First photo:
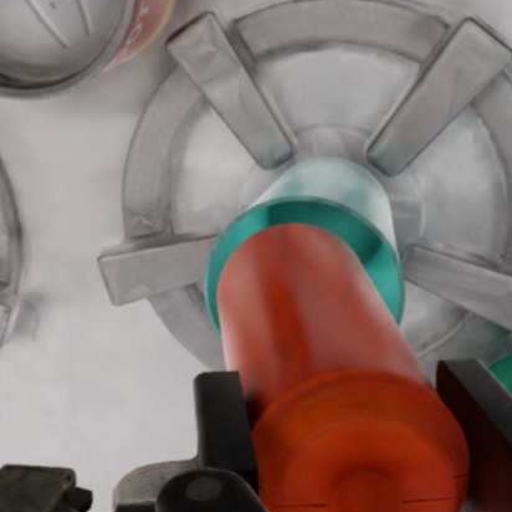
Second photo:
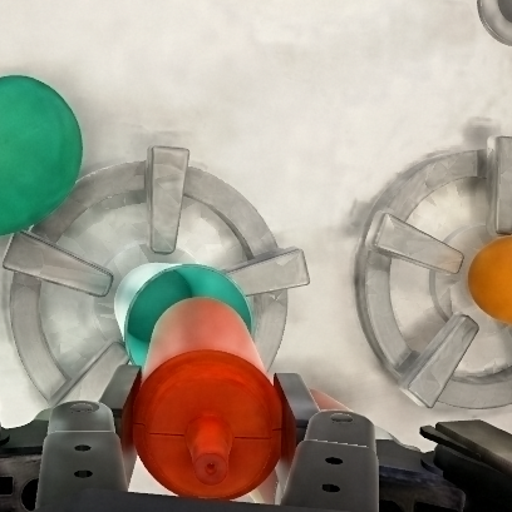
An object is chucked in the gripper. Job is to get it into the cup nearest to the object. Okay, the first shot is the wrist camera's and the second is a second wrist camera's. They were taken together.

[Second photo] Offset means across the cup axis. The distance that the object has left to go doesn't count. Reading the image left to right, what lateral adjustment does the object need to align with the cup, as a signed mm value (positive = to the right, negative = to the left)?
-1.2 mm

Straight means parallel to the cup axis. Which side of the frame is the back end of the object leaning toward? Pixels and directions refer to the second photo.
Left

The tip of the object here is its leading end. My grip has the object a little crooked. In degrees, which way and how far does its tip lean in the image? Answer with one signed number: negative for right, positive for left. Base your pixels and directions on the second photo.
-14°

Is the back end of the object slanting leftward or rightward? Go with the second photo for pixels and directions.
It slants leftward.

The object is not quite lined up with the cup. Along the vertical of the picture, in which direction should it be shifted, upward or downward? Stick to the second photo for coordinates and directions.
Upward

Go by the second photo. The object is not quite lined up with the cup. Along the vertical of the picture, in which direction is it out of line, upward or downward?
Downward
